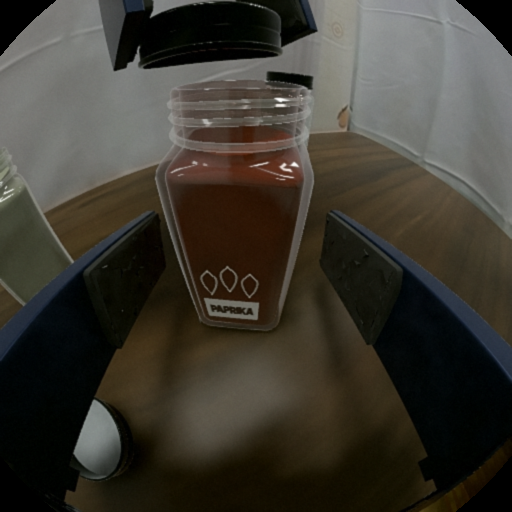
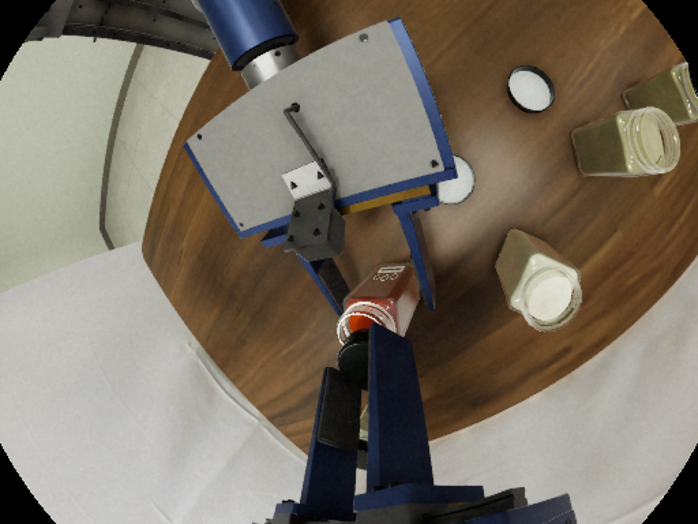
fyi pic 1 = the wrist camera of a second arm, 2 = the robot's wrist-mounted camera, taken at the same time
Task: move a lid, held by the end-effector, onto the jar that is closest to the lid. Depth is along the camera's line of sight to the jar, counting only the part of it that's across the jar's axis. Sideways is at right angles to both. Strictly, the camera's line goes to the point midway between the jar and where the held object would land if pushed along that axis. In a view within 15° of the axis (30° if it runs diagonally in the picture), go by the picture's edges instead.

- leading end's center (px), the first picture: x=210, y=57
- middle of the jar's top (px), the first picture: x=239, y=82
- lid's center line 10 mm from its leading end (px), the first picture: x=209, y=27
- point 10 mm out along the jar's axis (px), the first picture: x=240, y=47
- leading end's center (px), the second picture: x=374, y=356
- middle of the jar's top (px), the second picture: x=361, y=336
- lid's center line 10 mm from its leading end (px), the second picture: x=369, y=366
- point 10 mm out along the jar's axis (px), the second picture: x=356, y=345
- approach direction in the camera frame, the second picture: [0.39, -0.28, 0.88]
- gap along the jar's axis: 8.0 mm
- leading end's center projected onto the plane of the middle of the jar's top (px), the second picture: x=378, y=349
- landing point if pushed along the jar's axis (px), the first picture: x=210, y=81

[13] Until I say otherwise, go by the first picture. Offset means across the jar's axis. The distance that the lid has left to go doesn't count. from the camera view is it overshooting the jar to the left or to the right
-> to the left

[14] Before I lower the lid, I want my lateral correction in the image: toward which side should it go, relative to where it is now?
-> The right.

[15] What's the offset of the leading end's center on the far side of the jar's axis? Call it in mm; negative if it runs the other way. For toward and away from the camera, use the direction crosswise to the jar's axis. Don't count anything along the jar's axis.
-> 10.5

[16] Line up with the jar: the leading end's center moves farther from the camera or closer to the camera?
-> closer

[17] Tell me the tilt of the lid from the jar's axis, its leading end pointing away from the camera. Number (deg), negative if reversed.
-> -2

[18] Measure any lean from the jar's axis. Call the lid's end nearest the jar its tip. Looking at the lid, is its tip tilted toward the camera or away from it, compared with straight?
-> toward

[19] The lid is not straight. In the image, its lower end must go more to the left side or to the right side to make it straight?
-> left

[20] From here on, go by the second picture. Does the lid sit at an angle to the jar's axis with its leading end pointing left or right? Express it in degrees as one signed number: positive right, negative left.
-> -3

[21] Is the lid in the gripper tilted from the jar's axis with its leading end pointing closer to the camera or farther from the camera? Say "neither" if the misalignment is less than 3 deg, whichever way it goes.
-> neither
